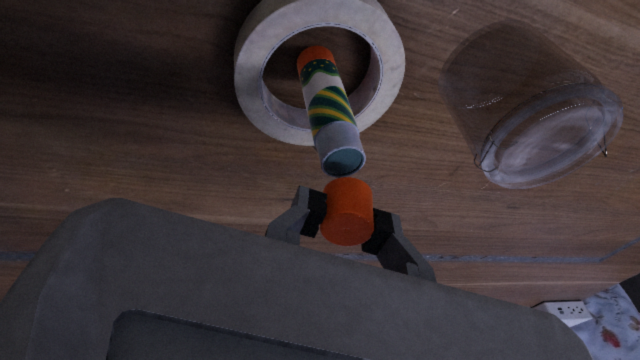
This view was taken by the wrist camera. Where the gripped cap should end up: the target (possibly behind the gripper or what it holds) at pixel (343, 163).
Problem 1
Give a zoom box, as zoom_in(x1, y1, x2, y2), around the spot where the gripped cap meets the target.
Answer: zoom_in(280, 110, 430, 260)
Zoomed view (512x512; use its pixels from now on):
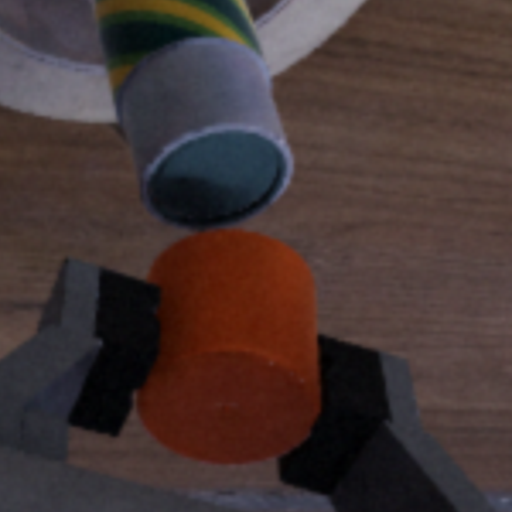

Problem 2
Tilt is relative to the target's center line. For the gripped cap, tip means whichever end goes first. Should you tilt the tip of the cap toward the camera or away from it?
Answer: toward

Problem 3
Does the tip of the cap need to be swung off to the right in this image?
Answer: No.

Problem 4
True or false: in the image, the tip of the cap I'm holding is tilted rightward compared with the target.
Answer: True

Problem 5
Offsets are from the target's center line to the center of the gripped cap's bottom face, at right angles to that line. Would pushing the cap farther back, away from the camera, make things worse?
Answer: Yes

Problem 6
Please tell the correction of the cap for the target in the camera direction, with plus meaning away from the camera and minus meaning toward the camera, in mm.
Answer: -11 mm
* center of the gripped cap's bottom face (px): (229, 291)
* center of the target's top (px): (217, 181)
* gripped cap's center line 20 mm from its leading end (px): (227, 389)
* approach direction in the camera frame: [-0.17, -0.76, 0.63]
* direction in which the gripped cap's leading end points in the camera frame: [0.07, -0.68, 0.73]
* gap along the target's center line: 13 mm
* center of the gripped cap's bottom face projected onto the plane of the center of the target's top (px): (212, 229)
